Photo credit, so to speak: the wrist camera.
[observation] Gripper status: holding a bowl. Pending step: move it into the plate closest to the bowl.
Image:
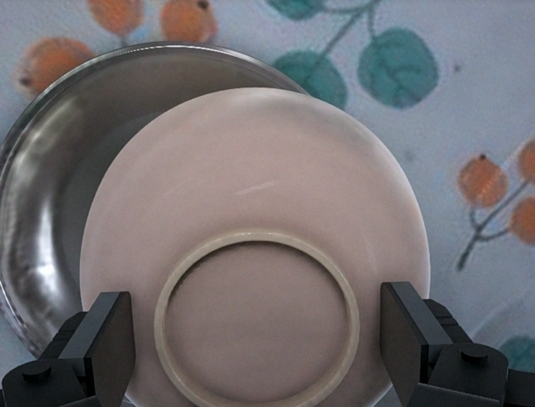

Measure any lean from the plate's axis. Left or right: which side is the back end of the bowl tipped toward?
Left

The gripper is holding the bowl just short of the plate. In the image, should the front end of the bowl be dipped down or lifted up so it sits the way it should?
down

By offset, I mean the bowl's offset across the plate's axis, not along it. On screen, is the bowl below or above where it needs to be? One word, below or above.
below

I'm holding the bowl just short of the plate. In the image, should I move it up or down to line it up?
up

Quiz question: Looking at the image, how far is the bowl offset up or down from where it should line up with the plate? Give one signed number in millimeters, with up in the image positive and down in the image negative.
-5 mm

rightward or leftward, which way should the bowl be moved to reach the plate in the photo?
leftward

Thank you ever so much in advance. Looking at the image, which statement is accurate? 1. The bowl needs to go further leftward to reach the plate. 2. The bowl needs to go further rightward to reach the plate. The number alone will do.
1
